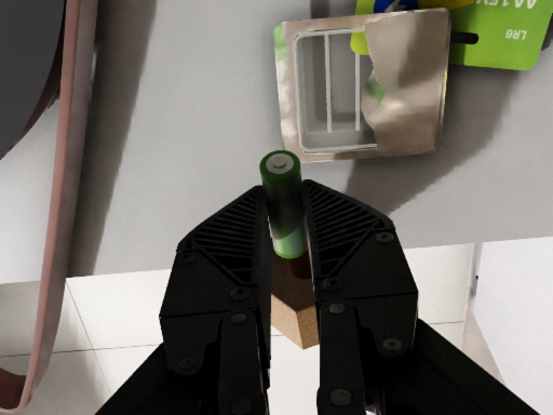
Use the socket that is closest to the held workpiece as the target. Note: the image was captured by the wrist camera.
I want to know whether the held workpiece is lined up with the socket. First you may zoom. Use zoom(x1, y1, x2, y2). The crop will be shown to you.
zoom(240, 160, 390, 310)
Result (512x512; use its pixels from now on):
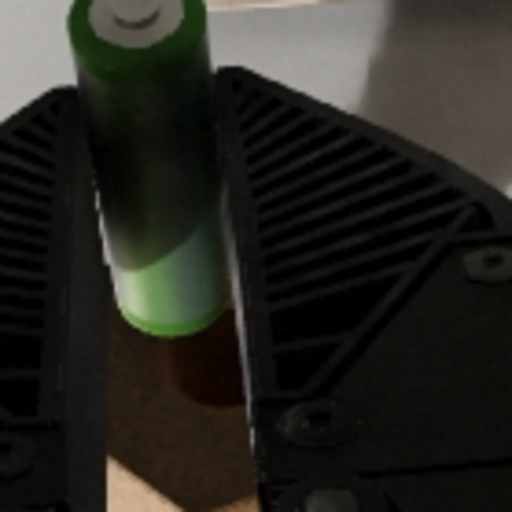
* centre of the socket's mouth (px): (225, 356)
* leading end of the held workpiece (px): (174, 292)
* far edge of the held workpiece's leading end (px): (167, 245)
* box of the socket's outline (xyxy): [166, 307, 285, 407]
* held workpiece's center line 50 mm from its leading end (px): (135, 5)
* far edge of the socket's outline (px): (217, 308)
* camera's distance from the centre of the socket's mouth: 22.6 cm
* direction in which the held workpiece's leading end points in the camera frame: [0.10, 0.62, 0.78]
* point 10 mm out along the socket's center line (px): (219, 311)
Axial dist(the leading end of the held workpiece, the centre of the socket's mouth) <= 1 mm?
no
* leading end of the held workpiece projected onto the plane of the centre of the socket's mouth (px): (186, 365)
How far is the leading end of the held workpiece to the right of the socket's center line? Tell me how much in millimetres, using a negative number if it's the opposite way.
-5
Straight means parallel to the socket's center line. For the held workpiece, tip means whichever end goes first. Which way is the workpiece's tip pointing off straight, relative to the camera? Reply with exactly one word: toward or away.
away
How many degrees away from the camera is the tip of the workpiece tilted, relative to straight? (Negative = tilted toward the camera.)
2°
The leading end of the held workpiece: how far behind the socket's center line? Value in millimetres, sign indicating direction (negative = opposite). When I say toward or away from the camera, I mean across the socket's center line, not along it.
0
